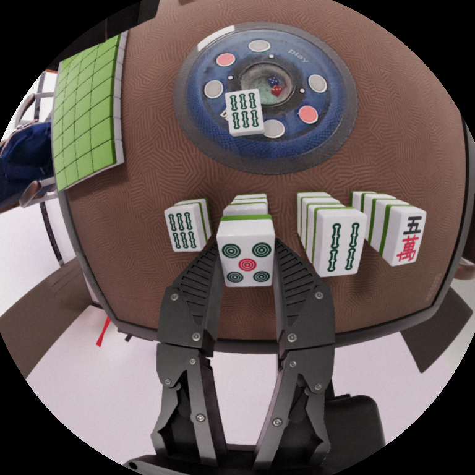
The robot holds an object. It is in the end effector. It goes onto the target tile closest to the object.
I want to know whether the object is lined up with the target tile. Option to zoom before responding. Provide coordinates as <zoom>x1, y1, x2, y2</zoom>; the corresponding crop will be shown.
<zoom>190, 190, 310, 310</zoom>
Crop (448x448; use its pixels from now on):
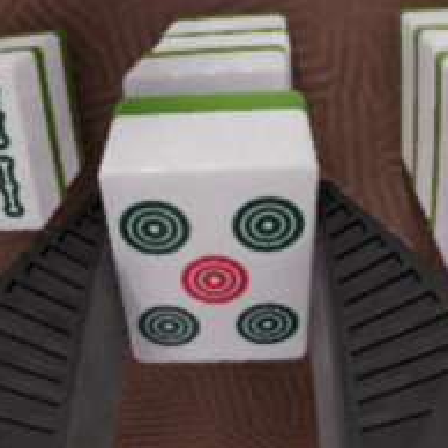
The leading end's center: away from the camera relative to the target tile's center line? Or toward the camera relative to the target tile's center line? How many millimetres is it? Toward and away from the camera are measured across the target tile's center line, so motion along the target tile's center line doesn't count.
1 mm toward
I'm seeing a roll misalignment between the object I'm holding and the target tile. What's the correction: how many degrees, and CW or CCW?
2° CCW
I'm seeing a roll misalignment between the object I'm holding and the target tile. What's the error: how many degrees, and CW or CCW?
2° CW
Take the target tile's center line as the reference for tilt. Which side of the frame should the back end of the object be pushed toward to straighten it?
Left
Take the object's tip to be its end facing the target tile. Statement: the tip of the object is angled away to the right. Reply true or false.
false
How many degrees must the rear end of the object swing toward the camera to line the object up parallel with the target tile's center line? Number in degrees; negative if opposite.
+12
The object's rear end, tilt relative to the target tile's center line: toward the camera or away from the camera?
Away
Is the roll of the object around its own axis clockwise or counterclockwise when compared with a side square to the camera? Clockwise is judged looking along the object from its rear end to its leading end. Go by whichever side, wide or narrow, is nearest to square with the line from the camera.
Counterclockwise
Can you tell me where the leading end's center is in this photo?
(216, 195)
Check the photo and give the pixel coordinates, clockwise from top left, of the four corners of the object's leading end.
(115, 95), (304, 87), (297, 277), (145, 281)
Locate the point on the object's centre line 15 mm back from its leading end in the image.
(215, 243)
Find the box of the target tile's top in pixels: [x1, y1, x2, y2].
[119, 65, 295, 276]
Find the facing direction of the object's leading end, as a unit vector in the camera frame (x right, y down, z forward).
[0.06, -0.59, 0.81]
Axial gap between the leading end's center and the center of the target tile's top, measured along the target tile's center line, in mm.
9 mm
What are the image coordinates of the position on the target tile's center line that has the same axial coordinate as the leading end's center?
(208, 195)
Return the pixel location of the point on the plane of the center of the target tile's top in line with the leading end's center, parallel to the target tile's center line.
(219, 178)
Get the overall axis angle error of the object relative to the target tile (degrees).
14
